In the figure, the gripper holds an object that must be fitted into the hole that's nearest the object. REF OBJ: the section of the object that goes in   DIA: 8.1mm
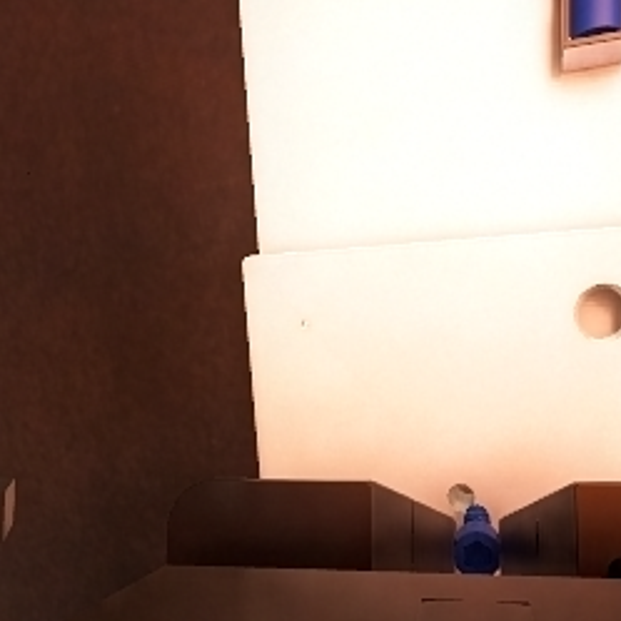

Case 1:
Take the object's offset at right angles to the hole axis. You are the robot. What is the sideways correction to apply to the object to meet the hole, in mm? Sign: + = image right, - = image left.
-7.0 mm

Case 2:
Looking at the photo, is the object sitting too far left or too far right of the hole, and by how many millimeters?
Too far right, 7.0 mm

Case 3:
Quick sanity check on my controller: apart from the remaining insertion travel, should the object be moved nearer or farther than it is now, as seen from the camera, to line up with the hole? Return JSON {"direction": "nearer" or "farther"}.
{"direction": "nearer"}

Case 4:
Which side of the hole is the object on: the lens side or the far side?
the far side

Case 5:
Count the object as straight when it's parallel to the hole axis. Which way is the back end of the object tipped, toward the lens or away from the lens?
Toward the lens

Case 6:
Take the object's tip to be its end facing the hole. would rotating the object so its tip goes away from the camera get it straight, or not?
no

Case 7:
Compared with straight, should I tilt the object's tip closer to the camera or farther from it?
Closer to the camera.

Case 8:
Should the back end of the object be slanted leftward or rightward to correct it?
It should be slanted leftward.

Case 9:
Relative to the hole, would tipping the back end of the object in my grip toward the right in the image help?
No
